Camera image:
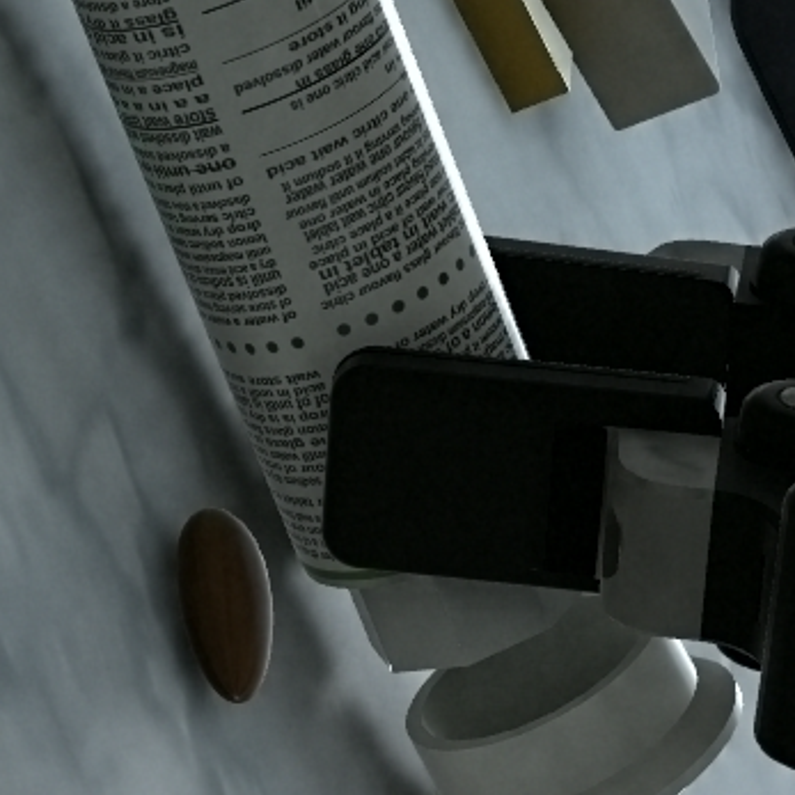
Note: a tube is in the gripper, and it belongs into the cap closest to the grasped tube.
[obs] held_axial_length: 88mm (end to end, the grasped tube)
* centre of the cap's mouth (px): [532, 666]
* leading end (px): [481, 614]
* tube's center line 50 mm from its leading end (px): [307, 176]
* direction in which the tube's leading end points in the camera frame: [0.34, 0.86, 0.37]
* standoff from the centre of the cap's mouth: 7.2 mm
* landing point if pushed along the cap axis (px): [512, 672]
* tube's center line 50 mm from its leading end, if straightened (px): [257, 200]
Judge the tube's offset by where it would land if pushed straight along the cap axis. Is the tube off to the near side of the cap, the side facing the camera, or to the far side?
far
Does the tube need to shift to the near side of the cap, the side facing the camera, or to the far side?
near
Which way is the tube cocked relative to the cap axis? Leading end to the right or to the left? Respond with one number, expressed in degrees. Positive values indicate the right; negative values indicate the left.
-6
